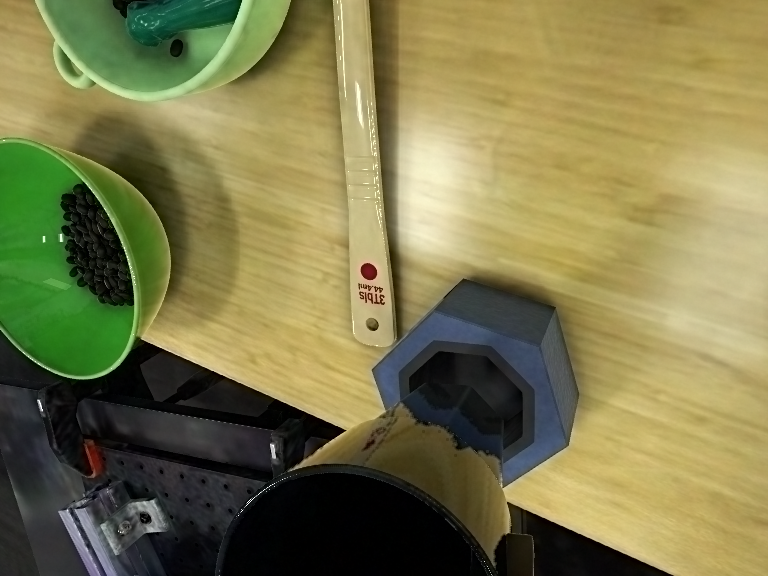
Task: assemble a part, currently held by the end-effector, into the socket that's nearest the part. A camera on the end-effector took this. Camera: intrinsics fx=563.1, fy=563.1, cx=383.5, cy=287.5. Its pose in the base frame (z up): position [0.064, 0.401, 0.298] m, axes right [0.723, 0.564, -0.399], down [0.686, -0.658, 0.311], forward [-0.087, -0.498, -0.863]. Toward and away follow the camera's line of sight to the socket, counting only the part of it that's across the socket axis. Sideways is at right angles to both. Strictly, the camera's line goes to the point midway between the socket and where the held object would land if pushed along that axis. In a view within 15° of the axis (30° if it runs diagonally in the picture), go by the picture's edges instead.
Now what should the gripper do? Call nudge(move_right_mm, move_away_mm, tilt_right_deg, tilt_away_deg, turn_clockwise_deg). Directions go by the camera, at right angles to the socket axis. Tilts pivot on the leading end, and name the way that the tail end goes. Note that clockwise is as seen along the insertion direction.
nudge(-0.5, 0.4, 0, 15, 0)

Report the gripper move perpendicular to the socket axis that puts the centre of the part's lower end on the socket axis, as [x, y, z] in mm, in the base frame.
[-0.3, -0.5, 0.0]

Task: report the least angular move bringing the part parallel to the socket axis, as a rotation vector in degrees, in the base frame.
[15, 4, 0]

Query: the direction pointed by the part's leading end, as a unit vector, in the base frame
[0.07, -0.26, -0.96]

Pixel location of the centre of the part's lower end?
(447, 437)

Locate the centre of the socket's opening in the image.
(464, 406)

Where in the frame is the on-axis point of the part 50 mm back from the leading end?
(424, 482)

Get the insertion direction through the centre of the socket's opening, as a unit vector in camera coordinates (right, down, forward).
[0.40, -0.31, 0.86]

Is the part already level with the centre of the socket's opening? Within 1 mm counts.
no

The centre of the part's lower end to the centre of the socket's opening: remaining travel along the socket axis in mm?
29.4 mm

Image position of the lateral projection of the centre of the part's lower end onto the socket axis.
(446, 437)

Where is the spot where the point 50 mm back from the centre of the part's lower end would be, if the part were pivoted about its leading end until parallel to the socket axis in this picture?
(408, 507)

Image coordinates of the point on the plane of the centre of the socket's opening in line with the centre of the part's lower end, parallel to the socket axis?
(465, 406)
